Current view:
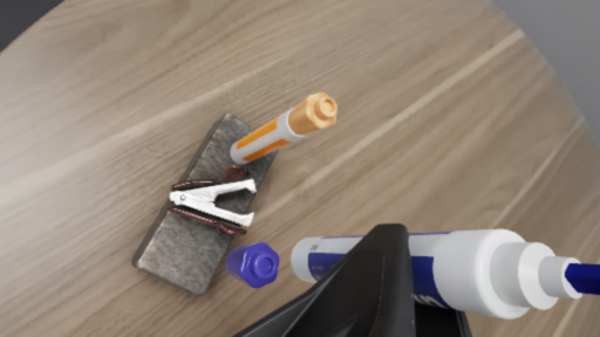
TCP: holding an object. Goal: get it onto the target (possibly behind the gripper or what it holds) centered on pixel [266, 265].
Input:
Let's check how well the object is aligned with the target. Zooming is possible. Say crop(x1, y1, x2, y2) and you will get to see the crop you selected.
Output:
crop(220, 160, 380, 320)
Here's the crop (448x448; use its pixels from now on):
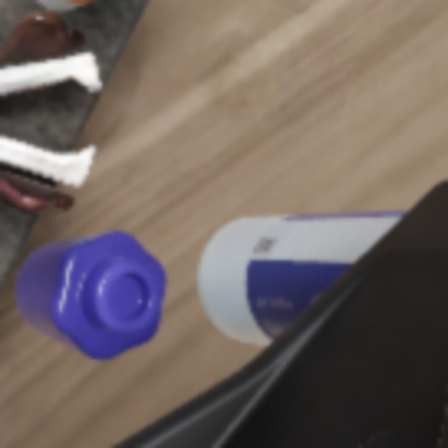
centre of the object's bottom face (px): (252, 278)
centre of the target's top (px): (129, 297)
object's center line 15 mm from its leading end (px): (301, 282)
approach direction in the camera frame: [-0.49, 0.16, 0.86]
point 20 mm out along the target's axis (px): (192, 304)
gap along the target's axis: 13.8 mm
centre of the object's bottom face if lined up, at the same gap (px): (171, 301)
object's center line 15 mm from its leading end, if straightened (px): (310, 282)
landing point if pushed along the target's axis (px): (206, 275)
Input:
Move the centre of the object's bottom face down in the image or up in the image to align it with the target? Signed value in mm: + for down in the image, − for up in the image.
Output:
+4.1
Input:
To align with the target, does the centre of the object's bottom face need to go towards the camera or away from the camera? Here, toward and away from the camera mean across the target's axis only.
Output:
towards
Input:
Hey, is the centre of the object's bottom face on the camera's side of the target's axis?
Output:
no
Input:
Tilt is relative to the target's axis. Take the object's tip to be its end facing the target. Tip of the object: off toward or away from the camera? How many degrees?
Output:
Away, 5.2°
